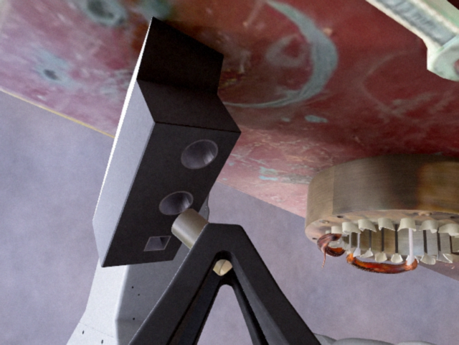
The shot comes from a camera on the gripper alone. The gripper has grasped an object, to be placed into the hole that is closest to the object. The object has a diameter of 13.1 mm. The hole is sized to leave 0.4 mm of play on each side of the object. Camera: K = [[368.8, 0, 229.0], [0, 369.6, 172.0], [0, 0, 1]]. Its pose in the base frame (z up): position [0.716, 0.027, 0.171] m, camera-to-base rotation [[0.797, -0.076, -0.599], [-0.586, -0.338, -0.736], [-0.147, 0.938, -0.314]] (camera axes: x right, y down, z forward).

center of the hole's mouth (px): [176, 203]
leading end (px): [183, 221]
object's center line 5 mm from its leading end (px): [191, 228]
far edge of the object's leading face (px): [185, 228]
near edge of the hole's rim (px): [172, 194]
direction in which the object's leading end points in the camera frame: [-0.73, -0.53, 0.42]
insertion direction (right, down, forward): [-0.38, -0.69, 0.62]
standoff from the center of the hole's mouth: 11.6 mm
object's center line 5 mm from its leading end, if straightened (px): [186, 230]
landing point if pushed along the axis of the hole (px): [175, 200]

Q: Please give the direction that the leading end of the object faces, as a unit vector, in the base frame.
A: [-0.80, 0.30, -0.53]

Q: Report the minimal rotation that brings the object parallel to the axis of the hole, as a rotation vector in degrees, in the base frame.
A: [-14, -17, 11]

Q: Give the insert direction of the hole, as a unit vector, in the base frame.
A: [-0.62, 0.00, -0.78]

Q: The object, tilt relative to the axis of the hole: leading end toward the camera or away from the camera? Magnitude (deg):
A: toward, 6°

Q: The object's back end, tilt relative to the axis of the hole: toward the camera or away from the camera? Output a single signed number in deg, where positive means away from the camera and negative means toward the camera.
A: 6

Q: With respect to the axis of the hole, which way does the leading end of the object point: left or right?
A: left
